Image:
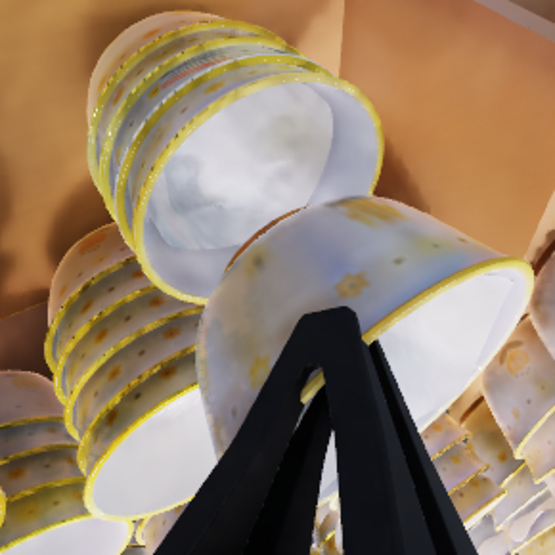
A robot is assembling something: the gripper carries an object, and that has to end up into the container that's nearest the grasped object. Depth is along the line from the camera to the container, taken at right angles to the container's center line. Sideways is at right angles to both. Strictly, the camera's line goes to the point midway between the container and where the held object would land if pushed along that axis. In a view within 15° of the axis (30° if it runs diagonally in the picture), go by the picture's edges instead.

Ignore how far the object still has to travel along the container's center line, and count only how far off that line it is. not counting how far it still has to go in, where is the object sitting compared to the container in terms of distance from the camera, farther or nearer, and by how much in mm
nearer, 5.9 mm
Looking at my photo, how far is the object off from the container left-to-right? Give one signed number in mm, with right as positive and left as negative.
-11.6 mm
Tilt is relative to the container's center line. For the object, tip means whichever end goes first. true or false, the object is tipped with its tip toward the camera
true
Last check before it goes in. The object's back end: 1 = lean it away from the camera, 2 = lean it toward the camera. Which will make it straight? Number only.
2
